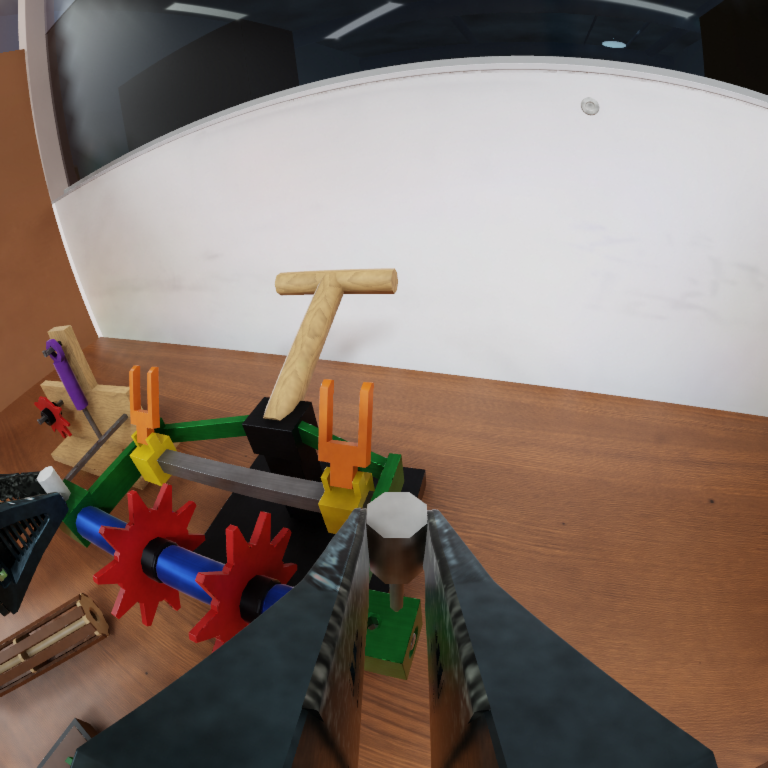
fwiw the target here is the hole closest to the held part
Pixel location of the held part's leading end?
(396, 609)
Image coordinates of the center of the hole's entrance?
(371, 621)
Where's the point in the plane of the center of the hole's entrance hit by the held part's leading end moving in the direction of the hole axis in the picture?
(400, 629)
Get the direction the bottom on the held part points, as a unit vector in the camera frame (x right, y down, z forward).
[0.02, 0.84, 0.55]
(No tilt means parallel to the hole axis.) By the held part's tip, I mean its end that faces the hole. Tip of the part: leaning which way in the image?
Left
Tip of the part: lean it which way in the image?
Right
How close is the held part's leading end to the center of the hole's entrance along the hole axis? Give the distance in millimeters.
19.8 mm
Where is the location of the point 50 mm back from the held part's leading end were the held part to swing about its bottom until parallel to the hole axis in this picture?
(378, 527)
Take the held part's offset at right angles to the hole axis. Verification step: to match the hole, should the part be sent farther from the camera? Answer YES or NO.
YES
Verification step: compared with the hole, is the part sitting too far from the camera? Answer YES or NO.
NO
